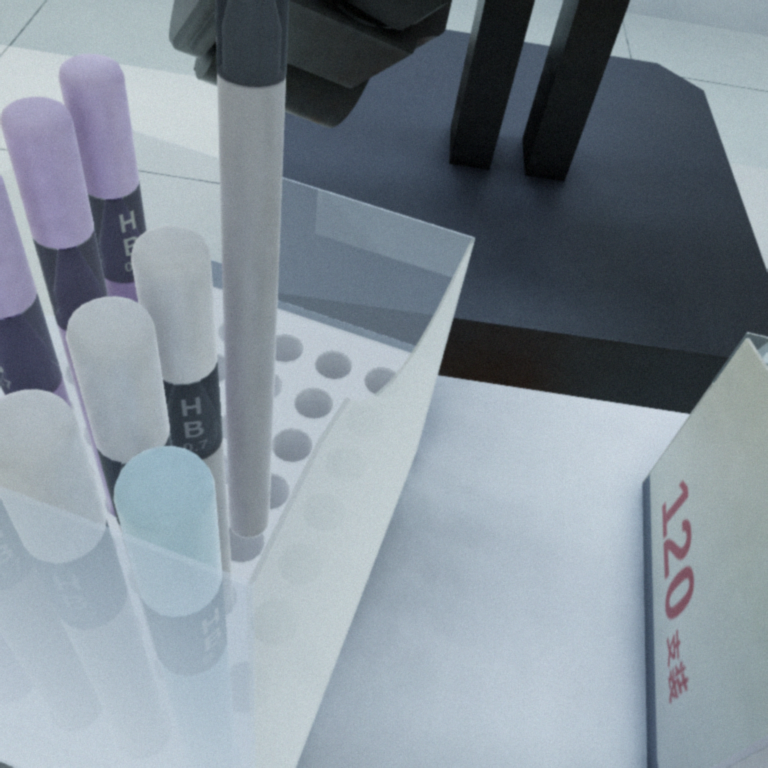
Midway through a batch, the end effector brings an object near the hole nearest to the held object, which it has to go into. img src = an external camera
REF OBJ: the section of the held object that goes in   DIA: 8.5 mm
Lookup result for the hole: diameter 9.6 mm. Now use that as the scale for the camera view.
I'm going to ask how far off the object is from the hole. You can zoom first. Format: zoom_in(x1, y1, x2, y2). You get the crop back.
zoom_in(140, 420, 290, 570)
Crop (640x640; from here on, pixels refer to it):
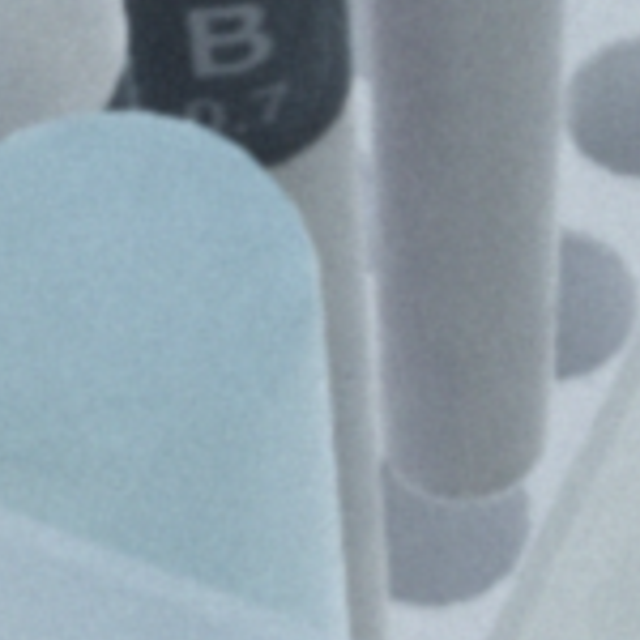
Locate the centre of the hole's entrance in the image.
(435, 518)
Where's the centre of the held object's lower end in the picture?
(464, 443)
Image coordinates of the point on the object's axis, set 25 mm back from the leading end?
(466, 120)
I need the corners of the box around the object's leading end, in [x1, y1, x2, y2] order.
[379, 374, 549, 514]
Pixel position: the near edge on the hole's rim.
(437, 607)
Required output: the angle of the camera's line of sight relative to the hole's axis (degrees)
28°
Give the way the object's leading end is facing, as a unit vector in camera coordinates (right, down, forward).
[-0.12, 0.71, 0.70]
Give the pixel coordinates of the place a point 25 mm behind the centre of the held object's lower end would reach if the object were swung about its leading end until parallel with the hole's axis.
(459, 167)
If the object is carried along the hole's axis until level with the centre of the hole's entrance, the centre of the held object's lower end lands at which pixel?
(465, 474)
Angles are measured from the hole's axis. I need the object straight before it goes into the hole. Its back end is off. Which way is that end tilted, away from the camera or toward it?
Away from the camera.
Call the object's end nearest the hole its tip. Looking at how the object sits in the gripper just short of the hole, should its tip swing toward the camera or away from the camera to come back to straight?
Its tip should swing 6° away from the camera.
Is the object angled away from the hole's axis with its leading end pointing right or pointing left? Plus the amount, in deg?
Left, 1°
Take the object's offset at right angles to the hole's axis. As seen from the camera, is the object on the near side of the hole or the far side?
far
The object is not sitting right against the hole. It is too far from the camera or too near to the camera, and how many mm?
Too far from the camera, by 2.4 mm.
